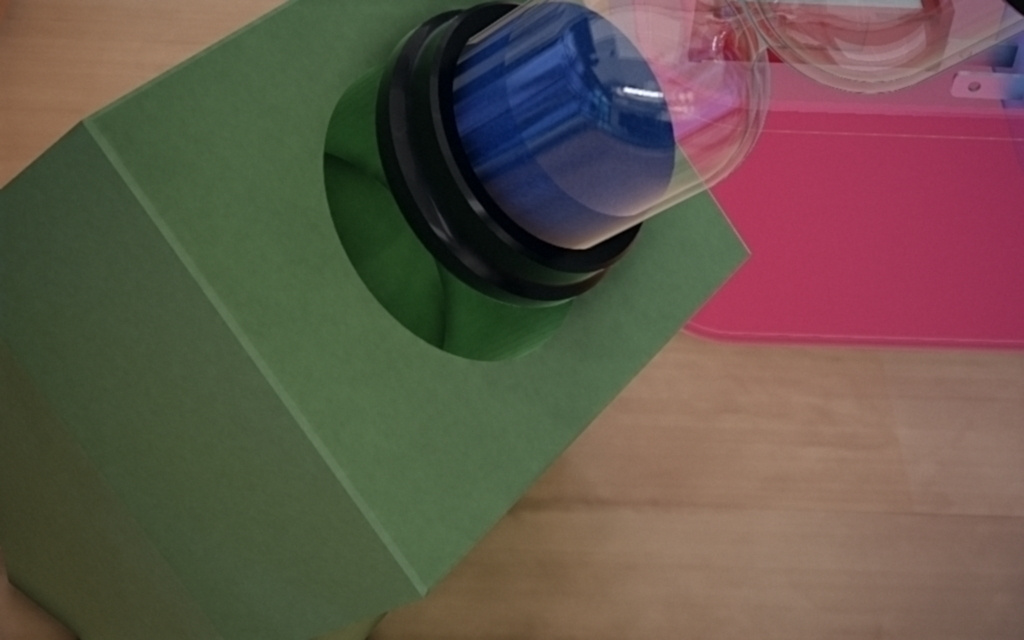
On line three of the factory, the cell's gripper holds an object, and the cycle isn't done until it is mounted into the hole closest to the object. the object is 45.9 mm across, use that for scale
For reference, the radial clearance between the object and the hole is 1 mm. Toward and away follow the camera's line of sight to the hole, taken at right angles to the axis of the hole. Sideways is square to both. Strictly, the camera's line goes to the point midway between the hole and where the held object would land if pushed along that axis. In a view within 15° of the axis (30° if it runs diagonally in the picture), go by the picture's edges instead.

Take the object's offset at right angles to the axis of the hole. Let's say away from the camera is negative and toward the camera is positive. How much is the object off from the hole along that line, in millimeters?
-6.4 mm

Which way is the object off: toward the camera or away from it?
Away from the camera, 6.4 mm.

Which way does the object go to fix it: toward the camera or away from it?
Toward the camera, 6.4 mm.

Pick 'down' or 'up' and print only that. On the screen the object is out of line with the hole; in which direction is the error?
up

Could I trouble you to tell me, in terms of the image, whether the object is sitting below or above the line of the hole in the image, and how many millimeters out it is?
Above, 2.7 mm
